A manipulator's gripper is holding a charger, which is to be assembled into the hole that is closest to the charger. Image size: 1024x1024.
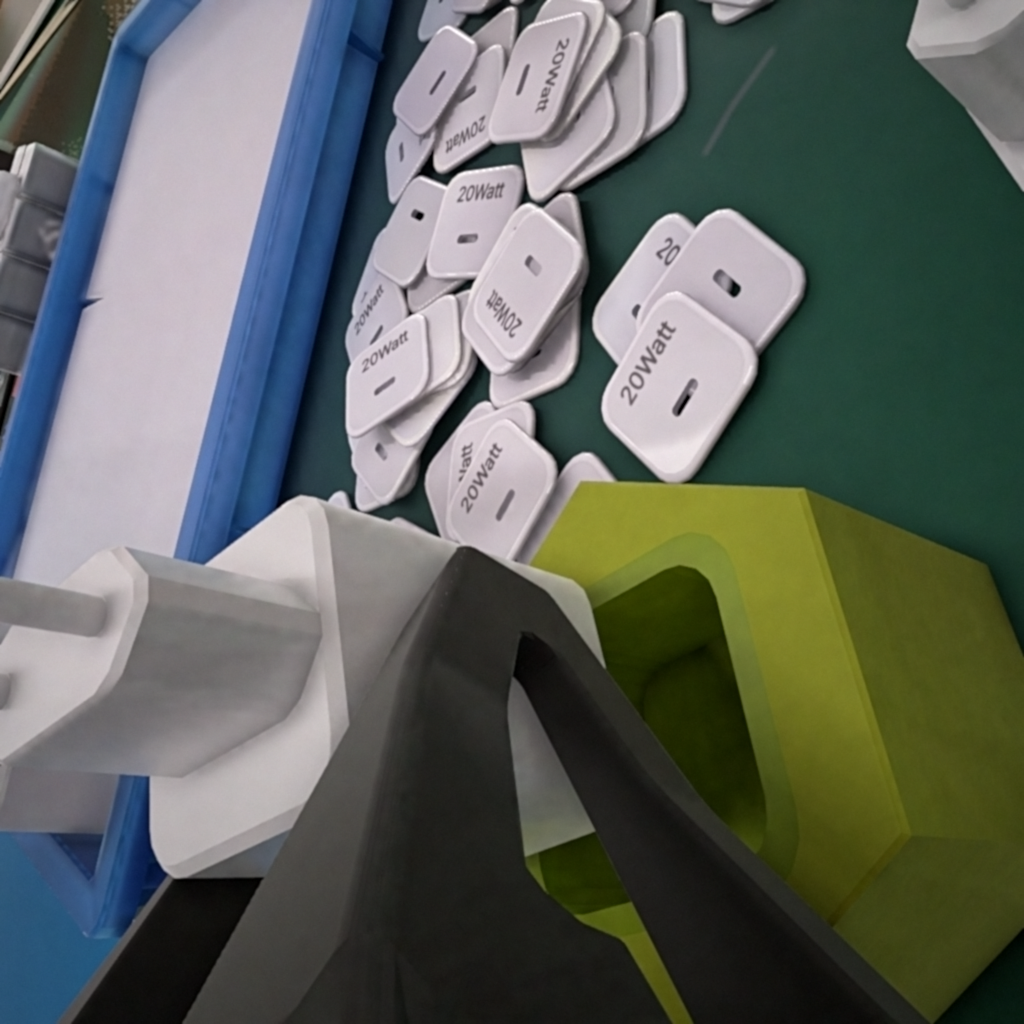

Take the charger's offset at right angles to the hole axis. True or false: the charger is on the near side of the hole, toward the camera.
False
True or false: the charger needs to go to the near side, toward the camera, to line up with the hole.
True
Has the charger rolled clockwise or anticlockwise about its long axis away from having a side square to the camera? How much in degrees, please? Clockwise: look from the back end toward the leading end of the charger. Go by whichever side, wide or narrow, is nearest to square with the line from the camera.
25° anticlockwise
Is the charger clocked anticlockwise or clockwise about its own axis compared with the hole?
anticlockwise
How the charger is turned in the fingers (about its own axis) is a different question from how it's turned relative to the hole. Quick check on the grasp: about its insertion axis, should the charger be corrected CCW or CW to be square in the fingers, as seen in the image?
CCW
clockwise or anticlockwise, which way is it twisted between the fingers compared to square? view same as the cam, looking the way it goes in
clockwise
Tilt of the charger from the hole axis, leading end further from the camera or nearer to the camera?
further
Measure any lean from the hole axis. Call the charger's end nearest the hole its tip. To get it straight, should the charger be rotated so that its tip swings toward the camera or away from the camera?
Toward the camera
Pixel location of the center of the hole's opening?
[624, 740]
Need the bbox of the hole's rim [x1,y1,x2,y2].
[512, 547, 780, 924]
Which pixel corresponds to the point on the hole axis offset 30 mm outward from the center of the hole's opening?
[434, 715]
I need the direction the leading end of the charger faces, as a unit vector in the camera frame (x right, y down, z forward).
[0.67, 0.25, 0.70]
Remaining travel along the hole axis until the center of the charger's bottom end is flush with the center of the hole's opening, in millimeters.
8 mm
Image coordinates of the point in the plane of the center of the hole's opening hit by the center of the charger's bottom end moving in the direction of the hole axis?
[560, 731]
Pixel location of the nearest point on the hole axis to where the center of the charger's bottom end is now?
[580, 734]
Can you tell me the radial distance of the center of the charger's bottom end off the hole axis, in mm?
12
